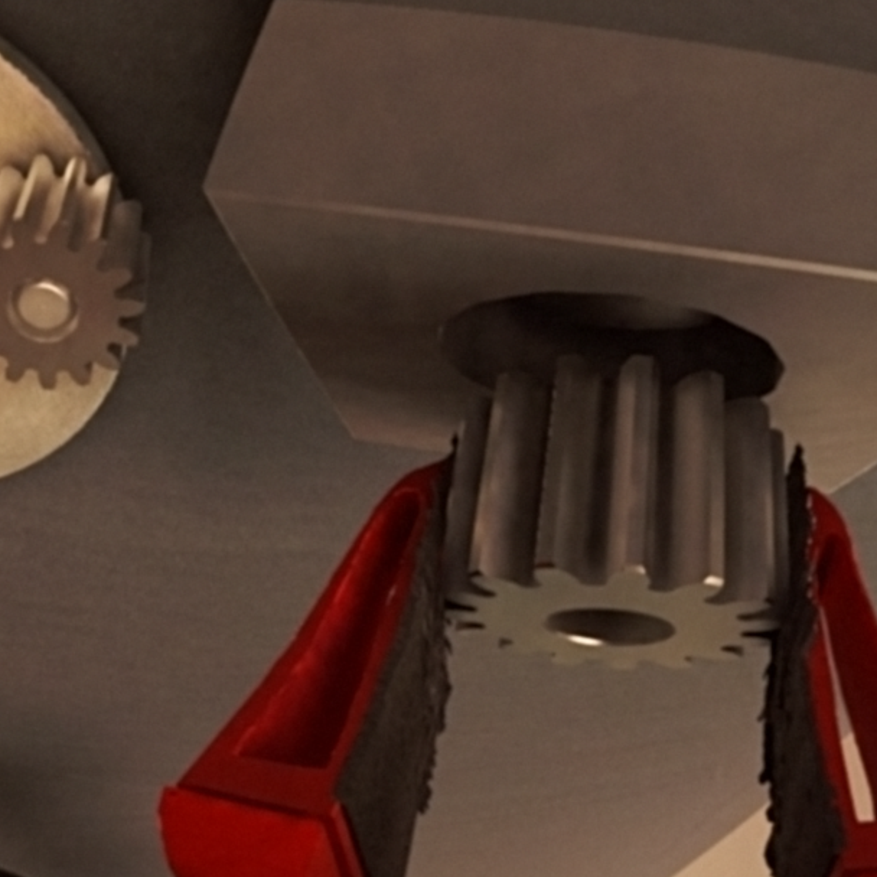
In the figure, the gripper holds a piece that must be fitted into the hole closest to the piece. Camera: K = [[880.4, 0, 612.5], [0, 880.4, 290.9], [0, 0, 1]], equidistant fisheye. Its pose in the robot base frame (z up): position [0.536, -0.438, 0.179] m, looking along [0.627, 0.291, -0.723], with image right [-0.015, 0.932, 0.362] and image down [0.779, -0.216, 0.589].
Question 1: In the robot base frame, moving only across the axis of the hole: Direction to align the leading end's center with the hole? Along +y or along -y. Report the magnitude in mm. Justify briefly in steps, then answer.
Move right ≈ -2.5 mm, along [0.05, 0.90, 0.43]
Move farther from the camera ≈ -3.1 mm, along [0.90, 0.15, -0.41]
y: -2.5 × 0.9 + -3.1 × 0.15 = -2.7 mm
So: 2.7 mm -y

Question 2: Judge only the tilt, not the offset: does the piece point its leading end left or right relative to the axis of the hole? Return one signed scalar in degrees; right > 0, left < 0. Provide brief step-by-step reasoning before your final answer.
Leading end at [621, 442]
20 mm back along its center line: [611, 585]
If it were straight, that would be at [607, 592]
The difference has a component of 3.4 px right
At about 8.12 px/mm, that's 3.4 / 8.12 = 0.4 mm
Its back end leans asin(0.4 / 20) = 1° that way, so its leading end points left
So: -1

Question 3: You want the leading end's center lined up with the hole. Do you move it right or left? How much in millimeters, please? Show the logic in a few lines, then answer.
Leading end at [621, 442], hole at [609, 367]
Gap along the axis ≈ 9.3 mm
Pushed straight in, it lands at [627, 376]
Its miss has a component of 18.8 px right
Scale that way ≈ 7.49 px/mm
Offset = 18.8 / 7.49 = 2.5 mm
So: 2.5 mm left

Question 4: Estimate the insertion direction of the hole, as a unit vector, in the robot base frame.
[-0.44, 0.40, -0.81]

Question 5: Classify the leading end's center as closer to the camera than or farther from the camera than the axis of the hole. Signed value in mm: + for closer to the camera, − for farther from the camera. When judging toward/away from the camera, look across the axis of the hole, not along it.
-3.1

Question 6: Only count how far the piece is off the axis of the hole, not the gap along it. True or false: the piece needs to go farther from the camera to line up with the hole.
False

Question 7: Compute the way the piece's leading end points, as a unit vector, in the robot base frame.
[-0.23, 0.41, -0.89]

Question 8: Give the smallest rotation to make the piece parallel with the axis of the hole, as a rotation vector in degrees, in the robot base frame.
[2, 12, 5]

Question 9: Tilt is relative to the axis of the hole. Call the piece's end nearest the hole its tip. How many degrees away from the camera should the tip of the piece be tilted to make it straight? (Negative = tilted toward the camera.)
-13°

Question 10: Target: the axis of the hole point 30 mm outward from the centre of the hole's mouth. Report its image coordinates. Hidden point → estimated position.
[586, 594]

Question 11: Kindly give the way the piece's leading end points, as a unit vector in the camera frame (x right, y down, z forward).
[0.06, -0.78, 0.62]

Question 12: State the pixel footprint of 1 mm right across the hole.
7.6

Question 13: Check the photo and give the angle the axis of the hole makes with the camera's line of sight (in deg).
70

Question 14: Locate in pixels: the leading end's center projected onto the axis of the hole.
[602, 434]
